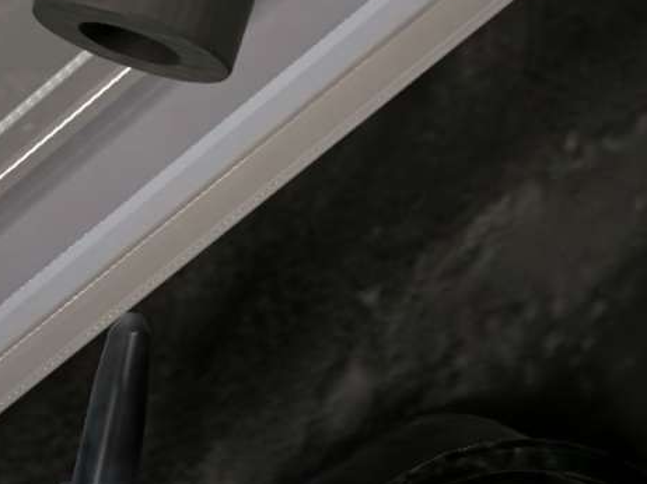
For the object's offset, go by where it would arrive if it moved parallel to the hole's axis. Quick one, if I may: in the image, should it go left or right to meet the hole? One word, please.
left
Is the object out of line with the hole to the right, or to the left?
right
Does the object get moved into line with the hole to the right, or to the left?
left
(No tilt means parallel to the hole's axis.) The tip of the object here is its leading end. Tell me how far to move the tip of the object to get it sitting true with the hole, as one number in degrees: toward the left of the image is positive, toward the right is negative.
-9°
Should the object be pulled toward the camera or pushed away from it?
pulled
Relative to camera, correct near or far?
Near
